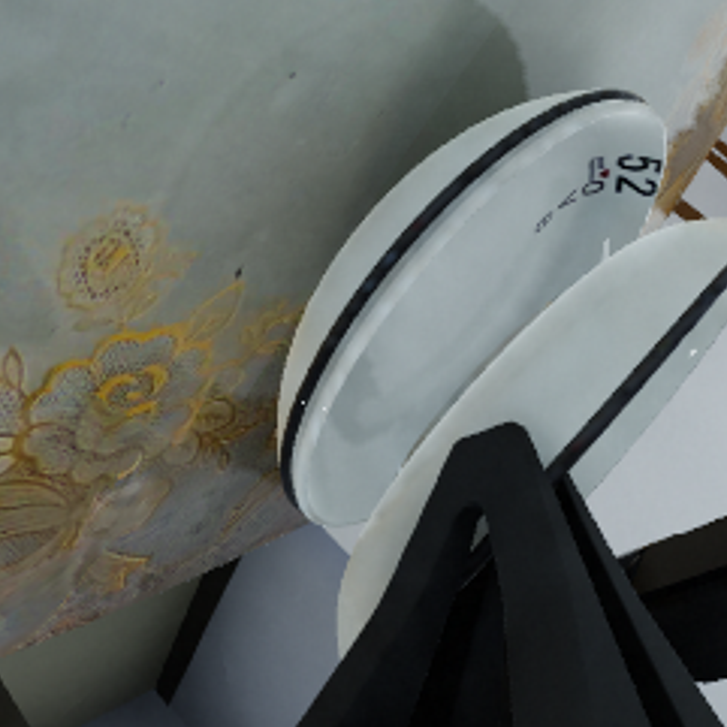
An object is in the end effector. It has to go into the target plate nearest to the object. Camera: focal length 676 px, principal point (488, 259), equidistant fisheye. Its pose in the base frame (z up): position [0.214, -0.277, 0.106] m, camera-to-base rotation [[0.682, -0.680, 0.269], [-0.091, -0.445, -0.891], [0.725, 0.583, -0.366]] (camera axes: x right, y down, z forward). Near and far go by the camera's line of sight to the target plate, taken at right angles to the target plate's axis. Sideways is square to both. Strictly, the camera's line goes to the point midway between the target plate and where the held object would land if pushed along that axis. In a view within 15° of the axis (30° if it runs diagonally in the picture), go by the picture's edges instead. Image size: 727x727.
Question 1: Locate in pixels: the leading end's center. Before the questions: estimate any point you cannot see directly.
(499, 405)
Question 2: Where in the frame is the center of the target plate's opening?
(509, 335)
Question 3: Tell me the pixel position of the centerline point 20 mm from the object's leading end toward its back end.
(549, 448)
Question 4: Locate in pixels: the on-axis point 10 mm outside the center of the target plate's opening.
(531, 353)
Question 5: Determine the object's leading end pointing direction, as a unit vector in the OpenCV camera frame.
[-0.72, -0.59, 0.36]
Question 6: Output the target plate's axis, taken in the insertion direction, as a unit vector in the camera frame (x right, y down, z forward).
[-0.73, -0.58, 0.37]
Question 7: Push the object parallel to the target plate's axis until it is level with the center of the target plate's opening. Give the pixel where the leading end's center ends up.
(455, 366)
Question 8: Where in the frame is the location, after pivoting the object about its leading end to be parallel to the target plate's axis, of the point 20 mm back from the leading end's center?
(549, 448)
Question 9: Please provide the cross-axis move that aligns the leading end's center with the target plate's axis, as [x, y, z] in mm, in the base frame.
[22.9, -19.4, 0.0]
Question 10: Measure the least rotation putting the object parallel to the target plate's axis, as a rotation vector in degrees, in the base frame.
[0, 0, 0]
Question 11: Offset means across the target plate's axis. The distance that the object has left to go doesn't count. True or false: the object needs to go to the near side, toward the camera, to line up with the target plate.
False
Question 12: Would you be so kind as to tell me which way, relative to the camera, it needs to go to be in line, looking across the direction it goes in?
Away from the camera
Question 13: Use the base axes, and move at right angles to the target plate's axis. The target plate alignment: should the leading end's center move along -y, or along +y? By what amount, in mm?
Unclear from this view: probably between 27.0 mm -y and 14.0 mm -y. A closer look or another angle would help.
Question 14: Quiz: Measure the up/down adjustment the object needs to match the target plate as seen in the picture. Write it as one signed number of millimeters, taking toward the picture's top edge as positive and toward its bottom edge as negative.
+19.0 mm
